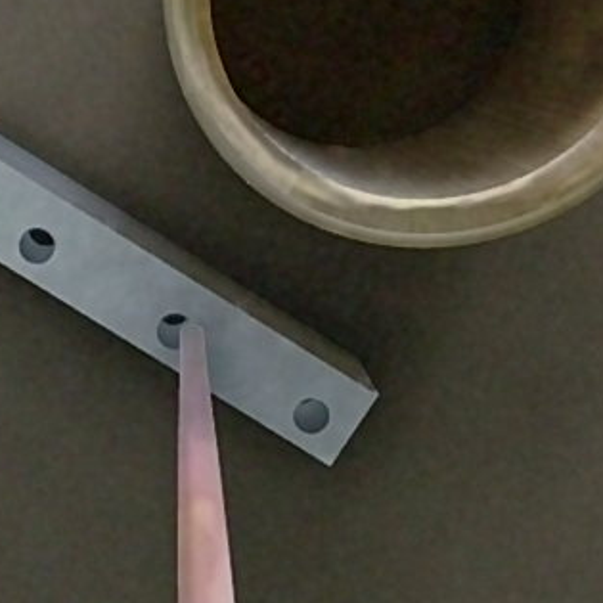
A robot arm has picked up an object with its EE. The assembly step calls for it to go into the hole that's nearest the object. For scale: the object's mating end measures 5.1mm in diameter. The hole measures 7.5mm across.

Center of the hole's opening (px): (174, 331)
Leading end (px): (191, 332)
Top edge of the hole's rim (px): (175, 313)
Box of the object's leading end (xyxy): [180, 321, 202, 342]
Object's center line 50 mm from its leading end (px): (195, 400)
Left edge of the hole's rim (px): (156, 331)
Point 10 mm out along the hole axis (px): (175, 340)
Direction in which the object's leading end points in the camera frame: [0.05, -0.26, 0.96]
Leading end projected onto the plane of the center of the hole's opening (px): (191, 331)
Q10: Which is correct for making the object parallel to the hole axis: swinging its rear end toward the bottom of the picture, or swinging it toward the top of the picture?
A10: Up
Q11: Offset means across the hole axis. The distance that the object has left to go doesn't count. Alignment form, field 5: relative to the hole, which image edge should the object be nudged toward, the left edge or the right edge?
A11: Left edge
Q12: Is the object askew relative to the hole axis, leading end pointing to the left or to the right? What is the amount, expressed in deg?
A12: 0°
